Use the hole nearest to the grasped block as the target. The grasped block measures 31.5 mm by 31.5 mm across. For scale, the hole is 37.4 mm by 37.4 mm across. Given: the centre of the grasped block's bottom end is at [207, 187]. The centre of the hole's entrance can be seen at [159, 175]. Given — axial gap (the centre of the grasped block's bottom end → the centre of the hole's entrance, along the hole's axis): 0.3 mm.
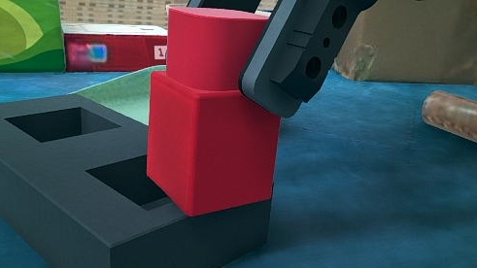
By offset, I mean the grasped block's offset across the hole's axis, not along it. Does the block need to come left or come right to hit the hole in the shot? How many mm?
Left, 16.9 mm
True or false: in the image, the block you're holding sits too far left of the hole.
False
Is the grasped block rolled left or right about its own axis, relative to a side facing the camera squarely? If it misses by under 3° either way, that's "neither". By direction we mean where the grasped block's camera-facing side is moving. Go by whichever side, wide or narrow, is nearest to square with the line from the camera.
Right
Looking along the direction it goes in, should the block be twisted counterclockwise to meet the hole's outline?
Yes.
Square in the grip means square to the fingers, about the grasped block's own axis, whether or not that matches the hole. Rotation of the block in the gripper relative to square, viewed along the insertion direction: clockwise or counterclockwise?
Clockwise
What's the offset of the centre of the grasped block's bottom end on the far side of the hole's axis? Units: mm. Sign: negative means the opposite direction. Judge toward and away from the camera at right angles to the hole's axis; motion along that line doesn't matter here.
-9.0
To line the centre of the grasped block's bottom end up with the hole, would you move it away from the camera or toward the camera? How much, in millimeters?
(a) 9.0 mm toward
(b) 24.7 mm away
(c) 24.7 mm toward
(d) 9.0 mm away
d
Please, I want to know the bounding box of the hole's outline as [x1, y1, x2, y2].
[84, 148, 233, 211]
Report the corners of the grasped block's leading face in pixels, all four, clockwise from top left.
[146, 176], [222, 163], [272, 198], [188, 217]
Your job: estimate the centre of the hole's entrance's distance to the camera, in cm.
16.9 cm
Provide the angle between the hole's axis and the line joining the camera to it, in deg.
66°
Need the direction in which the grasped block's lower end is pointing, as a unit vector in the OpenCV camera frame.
[-0.09, 0.94, 0.33]
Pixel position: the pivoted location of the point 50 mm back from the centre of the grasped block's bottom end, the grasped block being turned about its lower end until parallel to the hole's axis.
[217, 38]
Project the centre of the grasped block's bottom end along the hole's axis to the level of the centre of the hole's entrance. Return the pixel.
[207, 188]
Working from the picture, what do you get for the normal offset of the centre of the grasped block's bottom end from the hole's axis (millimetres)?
19.1 mm
